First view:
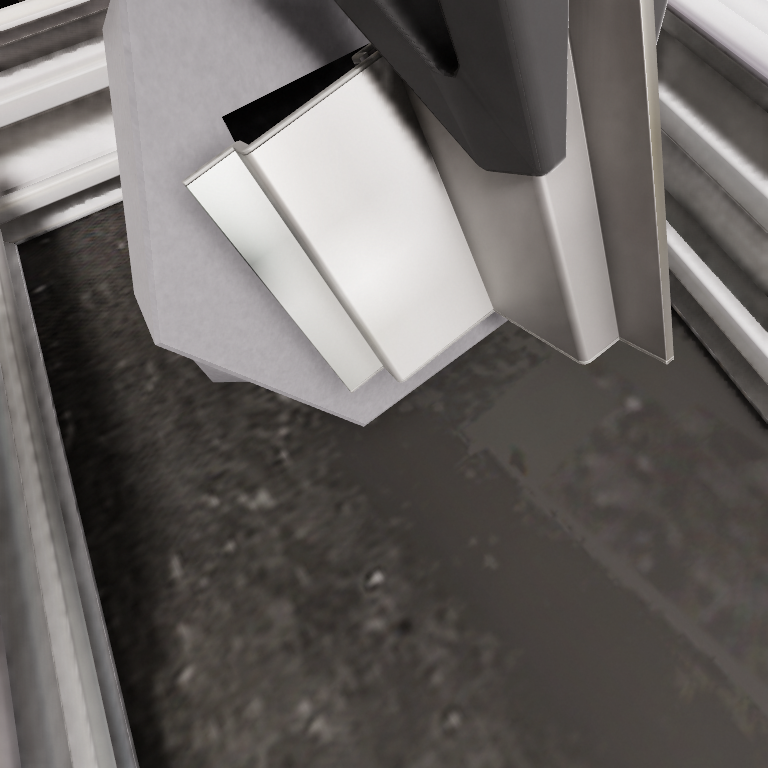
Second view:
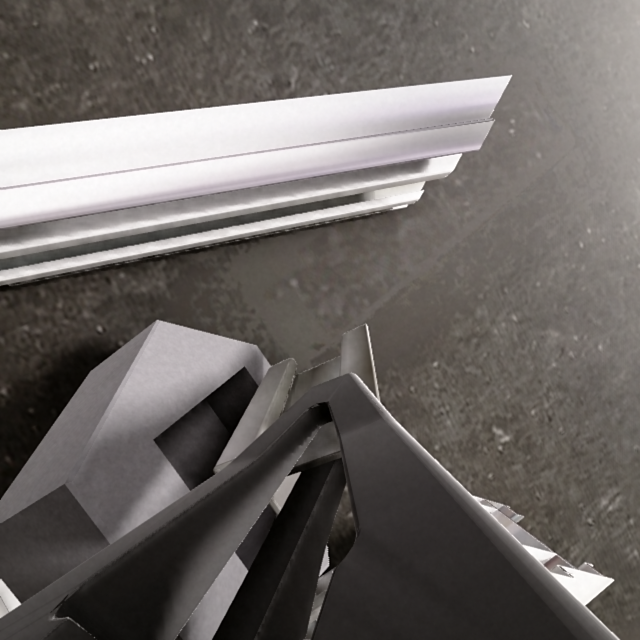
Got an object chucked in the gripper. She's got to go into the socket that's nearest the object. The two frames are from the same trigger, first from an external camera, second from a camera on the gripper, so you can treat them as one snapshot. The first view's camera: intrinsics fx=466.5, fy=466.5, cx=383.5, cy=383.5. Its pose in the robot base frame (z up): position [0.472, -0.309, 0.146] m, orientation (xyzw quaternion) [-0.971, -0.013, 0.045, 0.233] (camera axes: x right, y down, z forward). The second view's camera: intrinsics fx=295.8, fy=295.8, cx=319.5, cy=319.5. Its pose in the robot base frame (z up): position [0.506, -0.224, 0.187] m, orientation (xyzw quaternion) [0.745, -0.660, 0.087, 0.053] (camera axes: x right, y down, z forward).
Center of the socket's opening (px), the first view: (385, 205)
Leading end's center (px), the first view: (373, 236)
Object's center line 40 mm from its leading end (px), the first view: (488, 305)
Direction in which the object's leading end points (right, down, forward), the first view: [-0.43, -0.49, 0.76]
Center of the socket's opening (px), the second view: (247, 446)
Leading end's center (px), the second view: (280, 455)
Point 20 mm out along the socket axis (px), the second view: (288, 424)
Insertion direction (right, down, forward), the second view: [-0.81, 0.51, 0.28]
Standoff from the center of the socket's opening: 9.0 mm
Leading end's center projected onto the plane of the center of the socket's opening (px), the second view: (261, 464)
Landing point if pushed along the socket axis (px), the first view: (353, 229)
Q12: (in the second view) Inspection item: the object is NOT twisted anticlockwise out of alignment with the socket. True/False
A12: False
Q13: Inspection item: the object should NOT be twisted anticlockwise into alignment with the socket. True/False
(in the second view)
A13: True
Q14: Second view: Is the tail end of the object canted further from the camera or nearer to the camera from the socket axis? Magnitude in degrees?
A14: Further, 5 degrees
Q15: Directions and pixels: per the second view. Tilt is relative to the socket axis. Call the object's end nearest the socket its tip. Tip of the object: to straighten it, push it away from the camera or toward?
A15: Away
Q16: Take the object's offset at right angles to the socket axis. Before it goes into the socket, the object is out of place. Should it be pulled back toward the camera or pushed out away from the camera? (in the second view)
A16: Pulled back
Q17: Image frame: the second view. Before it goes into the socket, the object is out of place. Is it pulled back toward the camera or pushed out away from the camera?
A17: Pushed out
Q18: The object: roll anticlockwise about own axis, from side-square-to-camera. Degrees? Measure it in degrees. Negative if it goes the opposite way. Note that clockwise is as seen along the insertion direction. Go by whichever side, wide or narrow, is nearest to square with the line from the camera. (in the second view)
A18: 36
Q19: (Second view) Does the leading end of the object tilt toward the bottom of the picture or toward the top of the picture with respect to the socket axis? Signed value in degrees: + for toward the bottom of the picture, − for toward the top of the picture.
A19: -5
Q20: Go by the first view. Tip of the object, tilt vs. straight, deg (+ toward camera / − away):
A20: -4°
